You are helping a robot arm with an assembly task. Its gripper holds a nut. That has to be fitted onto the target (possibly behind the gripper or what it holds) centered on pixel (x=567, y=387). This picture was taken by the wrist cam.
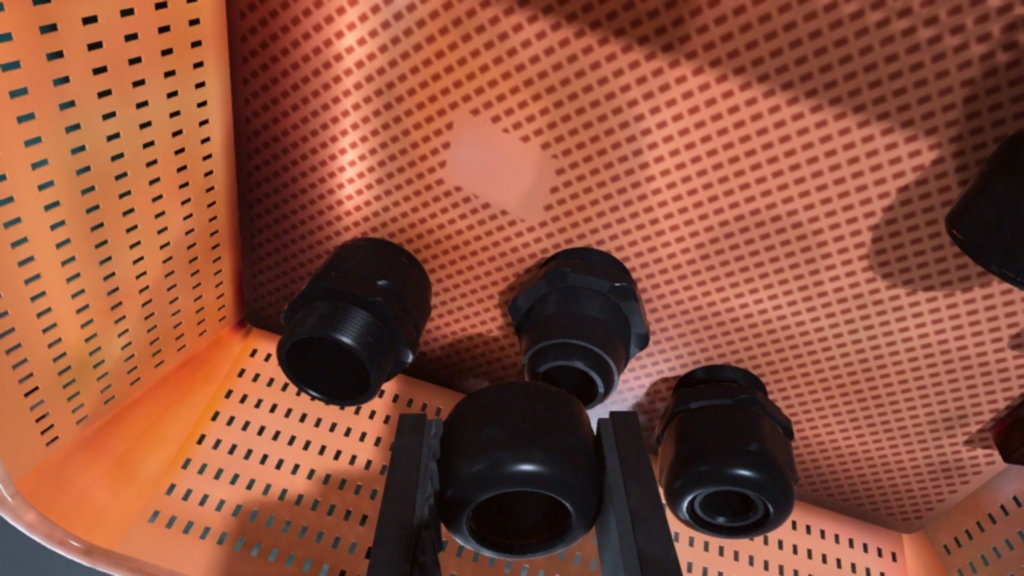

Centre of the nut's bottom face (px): [517, 432]
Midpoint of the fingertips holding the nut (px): [517, 453]
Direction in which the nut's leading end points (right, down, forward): [-0.02, -0.58, 0.81]
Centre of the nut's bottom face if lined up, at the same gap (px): [559, 433]
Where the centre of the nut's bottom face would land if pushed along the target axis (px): [528, 387]
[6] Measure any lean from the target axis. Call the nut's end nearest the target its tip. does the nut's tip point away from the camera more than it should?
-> yes
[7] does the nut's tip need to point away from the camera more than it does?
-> no
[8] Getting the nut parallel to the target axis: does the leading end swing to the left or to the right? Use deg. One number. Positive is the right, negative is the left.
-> 12
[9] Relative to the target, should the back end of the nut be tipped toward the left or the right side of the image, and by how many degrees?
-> Toward the left side, 12 degrees
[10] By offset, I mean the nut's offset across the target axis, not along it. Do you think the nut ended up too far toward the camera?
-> No
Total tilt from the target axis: 13°
